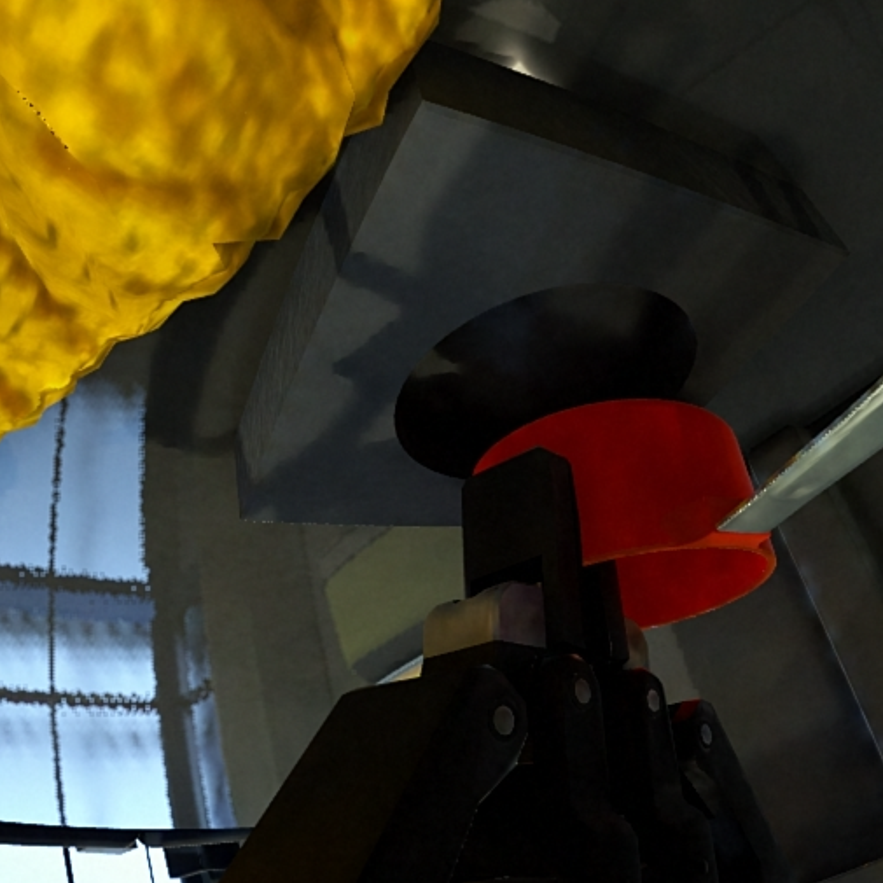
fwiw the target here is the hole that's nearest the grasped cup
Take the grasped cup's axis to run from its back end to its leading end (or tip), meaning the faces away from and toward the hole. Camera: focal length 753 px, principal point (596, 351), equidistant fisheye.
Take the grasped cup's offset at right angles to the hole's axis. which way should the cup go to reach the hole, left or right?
left
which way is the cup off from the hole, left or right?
right
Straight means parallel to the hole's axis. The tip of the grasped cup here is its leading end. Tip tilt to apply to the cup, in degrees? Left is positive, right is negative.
+10°
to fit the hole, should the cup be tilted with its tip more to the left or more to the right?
left
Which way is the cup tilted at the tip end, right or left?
Right
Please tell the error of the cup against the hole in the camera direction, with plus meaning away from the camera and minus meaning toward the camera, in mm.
+22.6 mm
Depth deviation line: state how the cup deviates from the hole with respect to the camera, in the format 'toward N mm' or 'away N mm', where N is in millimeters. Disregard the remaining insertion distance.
away 22.6 mm
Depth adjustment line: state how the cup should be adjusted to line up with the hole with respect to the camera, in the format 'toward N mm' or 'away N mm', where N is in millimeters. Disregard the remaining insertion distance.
toward 22.6 mm
